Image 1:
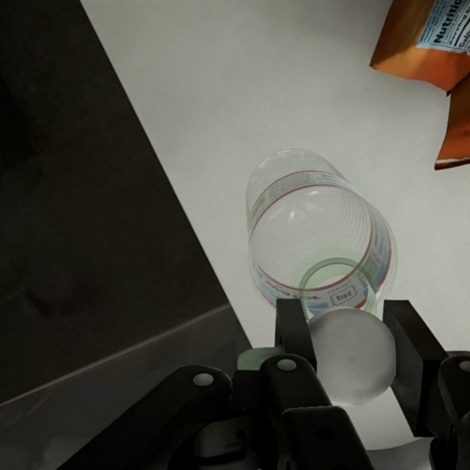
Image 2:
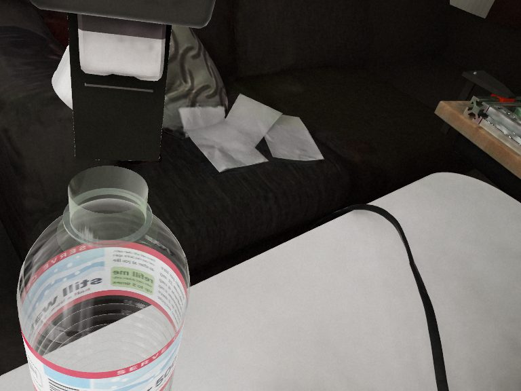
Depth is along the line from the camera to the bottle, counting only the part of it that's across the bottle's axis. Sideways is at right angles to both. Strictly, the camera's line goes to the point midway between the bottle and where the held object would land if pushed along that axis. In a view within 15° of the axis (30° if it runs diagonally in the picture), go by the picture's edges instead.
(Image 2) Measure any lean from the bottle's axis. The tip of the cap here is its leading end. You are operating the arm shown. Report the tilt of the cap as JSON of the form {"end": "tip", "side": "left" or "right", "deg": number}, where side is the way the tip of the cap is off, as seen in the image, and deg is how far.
{"end": "tip", "side": "left", "deg": 23.2}

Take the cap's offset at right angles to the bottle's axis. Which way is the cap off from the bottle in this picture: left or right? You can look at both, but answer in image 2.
left

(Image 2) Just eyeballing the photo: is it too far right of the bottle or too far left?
It's too far left.

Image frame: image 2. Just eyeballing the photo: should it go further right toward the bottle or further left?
It should go further right.

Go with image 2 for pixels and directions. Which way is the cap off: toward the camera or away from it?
Away from the camera, 4.5 mm.
